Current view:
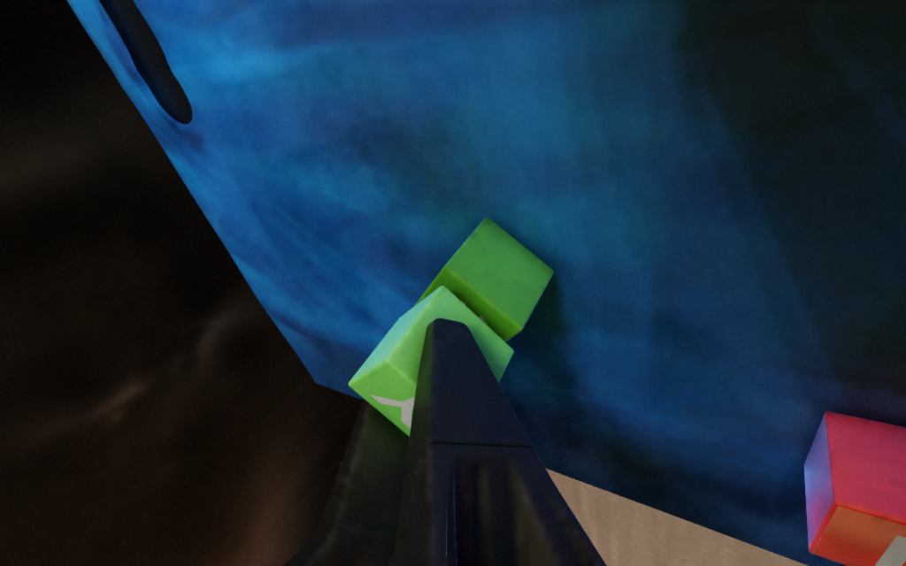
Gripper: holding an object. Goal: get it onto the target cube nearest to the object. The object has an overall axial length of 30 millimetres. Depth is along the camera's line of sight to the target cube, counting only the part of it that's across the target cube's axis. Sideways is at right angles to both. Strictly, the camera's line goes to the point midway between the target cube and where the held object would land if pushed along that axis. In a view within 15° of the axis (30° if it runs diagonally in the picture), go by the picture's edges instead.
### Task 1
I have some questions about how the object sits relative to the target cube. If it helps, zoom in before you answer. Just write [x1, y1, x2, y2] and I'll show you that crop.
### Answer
[290, 210, 560, 480]
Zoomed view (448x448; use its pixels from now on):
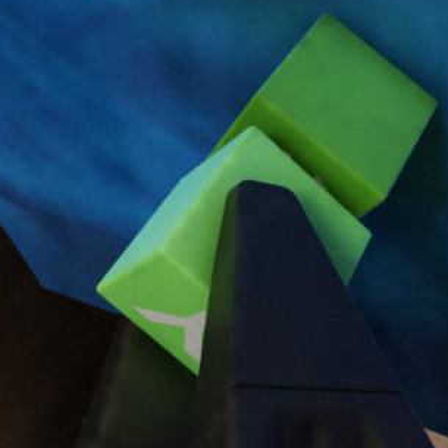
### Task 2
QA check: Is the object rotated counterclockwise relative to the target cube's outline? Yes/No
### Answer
No
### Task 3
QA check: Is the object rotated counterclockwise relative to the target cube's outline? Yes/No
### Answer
No
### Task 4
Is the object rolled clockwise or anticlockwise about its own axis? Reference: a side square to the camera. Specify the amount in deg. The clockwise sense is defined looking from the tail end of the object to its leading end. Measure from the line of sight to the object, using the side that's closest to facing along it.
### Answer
clockwise, 16°
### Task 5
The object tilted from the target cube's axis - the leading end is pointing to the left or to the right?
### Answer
left
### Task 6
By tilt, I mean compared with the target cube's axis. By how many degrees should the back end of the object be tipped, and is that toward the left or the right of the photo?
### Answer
2°, toward the left.
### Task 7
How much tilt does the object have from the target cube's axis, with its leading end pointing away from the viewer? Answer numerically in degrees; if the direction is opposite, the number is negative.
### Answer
-1
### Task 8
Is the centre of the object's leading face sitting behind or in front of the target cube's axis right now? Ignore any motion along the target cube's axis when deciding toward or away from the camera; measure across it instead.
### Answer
behind
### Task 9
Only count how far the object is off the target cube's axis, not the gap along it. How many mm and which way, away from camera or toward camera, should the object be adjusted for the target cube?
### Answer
3.2 mm toward the camera.
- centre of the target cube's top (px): (284, 183)
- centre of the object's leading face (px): (271, 203)
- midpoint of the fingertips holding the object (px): (215, 217)
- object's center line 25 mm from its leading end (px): (205, 306)
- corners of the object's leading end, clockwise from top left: (181, 177), (254, 122), (374, 233), (286, 270)
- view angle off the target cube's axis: 54°
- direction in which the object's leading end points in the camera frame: [0.46, -0.63, 0.63]
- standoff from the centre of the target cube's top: 0.34 cm
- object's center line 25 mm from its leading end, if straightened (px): (202, 302)
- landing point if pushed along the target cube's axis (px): (280, 191)
